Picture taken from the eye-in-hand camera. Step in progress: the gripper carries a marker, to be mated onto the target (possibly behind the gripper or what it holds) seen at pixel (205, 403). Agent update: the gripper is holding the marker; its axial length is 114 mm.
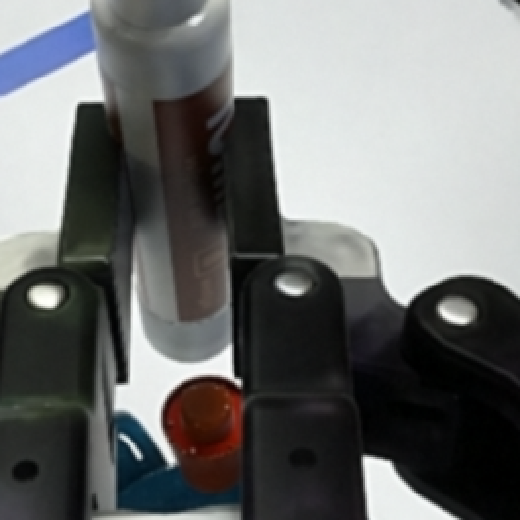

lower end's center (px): (190, 320)
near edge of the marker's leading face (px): (196, 364)
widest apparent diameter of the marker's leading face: 97 px
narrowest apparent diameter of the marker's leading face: 87 px
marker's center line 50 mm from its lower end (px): (176, 174)
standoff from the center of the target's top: 18.7 mm
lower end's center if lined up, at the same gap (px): (200, 357)
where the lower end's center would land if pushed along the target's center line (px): (196, 368)

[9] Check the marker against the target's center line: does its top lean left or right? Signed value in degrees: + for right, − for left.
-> 1

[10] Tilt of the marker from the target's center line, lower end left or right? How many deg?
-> left, 1°

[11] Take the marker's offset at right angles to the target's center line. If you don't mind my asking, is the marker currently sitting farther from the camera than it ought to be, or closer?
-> farther

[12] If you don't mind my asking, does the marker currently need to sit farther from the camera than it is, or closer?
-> closer

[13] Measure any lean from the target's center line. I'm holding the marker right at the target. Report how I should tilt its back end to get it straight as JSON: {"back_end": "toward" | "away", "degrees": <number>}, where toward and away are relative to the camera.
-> {"back_end": "away", "degrees": 5}
